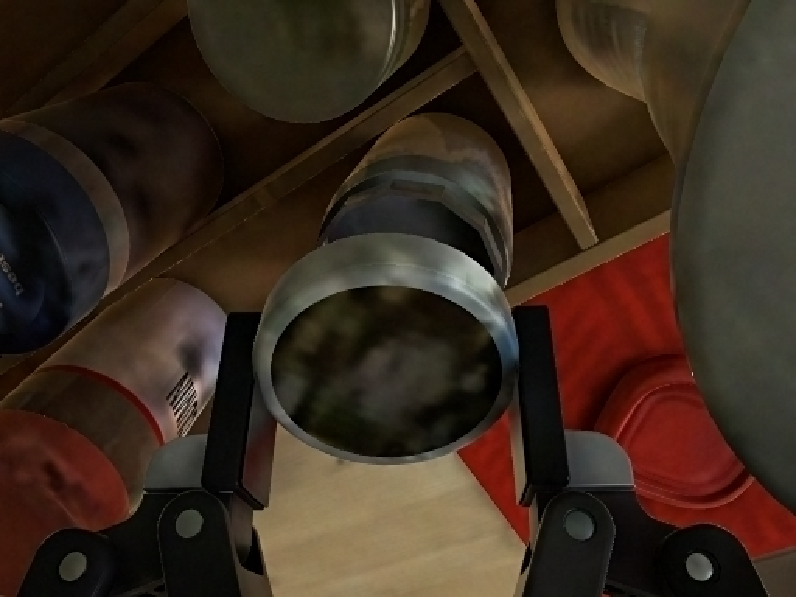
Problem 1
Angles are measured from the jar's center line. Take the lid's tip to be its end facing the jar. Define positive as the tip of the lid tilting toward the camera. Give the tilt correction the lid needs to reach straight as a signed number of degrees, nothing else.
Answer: -7.0

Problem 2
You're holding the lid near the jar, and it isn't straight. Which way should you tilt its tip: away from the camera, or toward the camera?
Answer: away

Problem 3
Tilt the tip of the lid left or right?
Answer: Right

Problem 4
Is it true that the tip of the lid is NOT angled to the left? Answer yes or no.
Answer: no

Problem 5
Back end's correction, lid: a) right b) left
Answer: b
